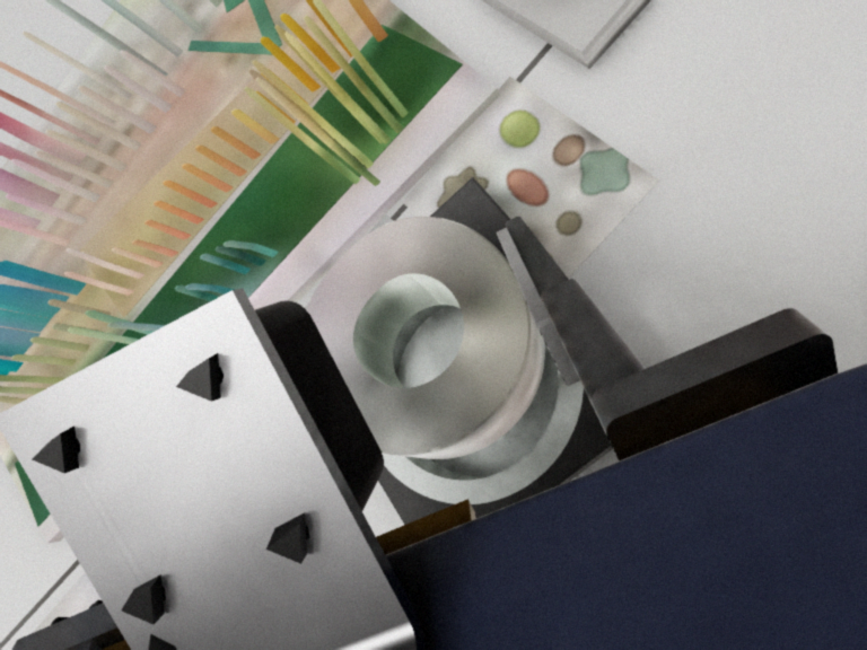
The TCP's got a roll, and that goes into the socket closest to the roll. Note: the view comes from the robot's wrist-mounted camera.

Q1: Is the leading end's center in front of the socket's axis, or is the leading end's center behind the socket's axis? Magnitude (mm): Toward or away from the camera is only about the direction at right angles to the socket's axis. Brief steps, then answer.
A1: Leading end at (439, 352), socket at (460, 380)
Gap along the axis ≈ 19.6 mm
Pushed straight in, it lands at (460, 360)
Its miss has a component of 5.8 px away from the viewer
Scale that way ≈ 2.7 px/mm
Offset = 5.8 / 2.7 = 2.1 mm
=> 2.1 mm behind
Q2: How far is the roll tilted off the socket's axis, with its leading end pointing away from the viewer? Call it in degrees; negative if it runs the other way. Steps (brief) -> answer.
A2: Leading end at (439, 352)
20 mm back along its center line: (418, 337)
If it were straight, that would be at (413, 343)
The difference has a component of 3.1 px toward the viewer
At about 3.16 px/mm, that's 3.1 / 3.16 = 1.0 mm
Its back end leans asin(1.0 / 20) = 3° that way, so its leading end points away from the viewer
=> 3
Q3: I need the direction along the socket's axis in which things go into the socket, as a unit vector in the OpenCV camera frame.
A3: [0.39, 0.18, 0.91]
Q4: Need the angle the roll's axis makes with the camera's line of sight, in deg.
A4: 22
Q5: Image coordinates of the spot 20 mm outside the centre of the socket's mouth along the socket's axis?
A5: (439, 374)
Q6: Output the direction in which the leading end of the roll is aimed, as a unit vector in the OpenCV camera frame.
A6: [0.31, 0.25, 0.92]
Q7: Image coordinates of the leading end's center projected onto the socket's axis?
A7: (439, 374)
